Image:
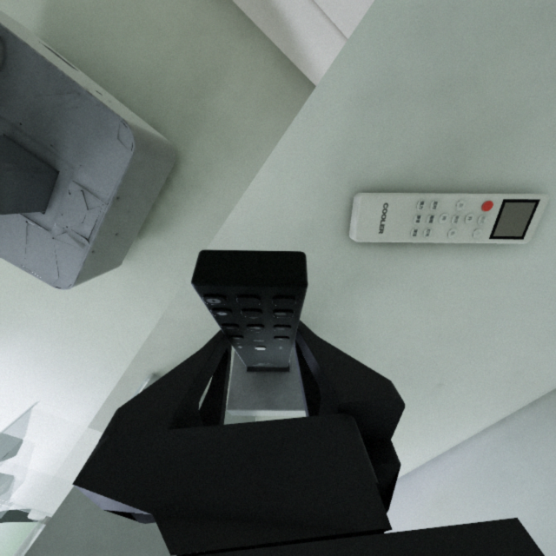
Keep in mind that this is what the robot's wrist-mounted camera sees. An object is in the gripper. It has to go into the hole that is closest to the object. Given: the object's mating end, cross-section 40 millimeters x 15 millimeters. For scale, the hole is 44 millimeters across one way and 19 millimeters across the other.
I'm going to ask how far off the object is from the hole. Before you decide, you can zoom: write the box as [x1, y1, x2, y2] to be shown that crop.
[180, 210, 370, 400]
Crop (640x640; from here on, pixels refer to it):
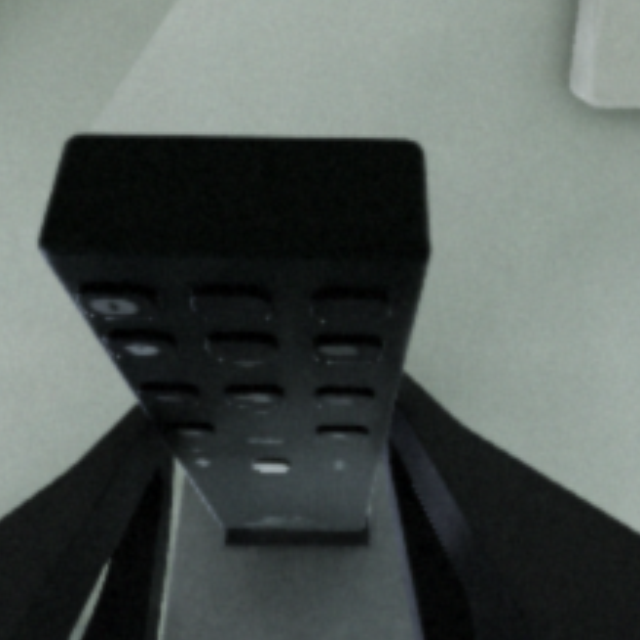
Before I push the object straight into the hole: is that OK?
No. Tilt the object's tail end 8.0 deg away from the viewer, pivoting on its leading end. Then slide it straight in.
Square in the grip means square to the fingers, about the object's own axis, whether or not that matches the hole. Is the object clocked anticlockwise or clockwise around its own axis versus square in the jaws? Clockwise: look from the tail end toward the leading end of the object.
Clockwise
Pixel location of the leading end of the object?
(293, 502)
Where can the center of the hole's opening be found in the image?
(295, 511)
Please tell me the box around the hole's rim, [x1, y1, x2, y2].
[216, 479, 371, 546]
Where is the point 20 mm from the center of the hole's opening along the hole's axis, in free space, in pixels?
(290, 486)
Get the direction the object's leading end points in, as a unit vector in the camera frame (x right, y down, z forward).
[-0.01, 0.53, 0.85]
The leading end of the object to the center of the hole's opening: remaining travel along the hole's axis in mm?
9 mm
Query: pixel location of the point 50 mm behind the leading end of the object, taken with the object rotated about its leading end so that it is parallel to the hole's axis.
(279, 424)
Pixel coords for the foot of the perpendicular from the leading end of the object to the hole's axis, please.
(293, 500)
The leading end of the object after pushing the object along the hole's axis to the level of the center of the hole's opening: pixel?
(295, 513)
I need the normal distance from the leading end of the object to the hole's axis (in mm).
0 mm
